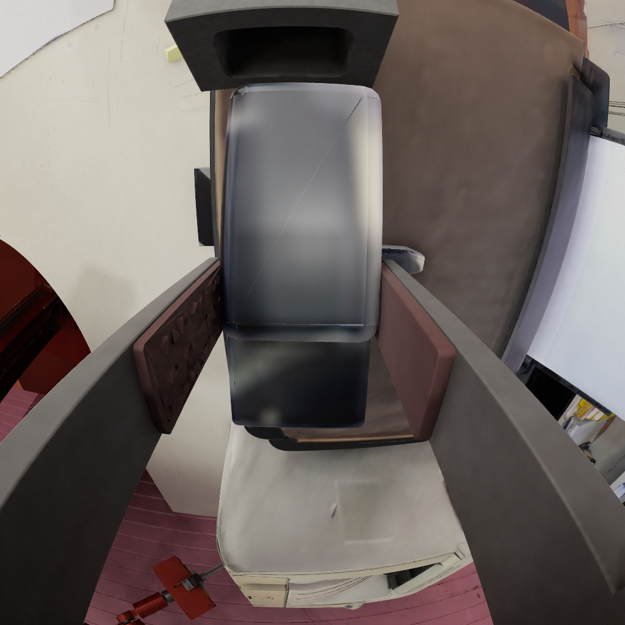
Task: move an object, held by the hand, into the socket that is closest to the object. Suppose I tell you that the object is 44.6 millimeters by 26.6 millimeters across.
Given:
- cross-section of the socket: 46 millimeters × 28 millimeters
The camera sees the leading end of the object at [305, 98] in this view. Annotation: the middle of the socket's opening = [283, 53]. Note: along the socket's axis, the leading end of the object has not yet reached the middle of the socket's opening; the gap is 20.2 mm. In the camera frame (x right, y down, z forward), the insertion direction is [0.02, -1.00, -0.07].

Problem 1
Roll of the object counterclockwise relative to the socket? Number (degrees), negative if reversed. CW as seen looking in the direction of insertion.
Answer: 1

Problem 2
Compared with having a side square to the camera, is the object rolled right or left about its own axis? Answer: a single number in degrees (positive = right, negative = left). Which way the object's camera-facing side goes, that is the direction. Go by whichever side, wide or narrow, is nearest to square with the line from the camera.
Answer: -1

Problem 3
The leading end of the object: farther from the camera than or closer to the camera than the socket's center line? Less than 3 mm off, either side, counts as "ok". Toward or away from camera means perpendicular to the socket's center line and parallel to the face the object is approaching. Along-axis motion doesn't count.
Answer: ok

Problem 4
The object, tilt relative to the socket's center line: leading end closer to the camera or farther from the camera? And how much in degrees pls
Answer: 5° closer
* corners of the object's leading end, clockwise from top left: [235, 81], [376, 84], [363, 116], [249, 114]
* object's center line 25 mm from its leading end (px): [303, 168]
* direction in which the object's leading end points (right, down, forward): [0.03, -0.99, -0.16]
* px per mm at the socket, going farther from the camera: 1.8
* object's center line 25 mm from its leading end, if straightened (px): [303, 165]
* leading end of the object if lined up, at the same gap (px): [280, 96]
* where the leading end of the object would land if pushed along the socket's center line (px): [307, 55]
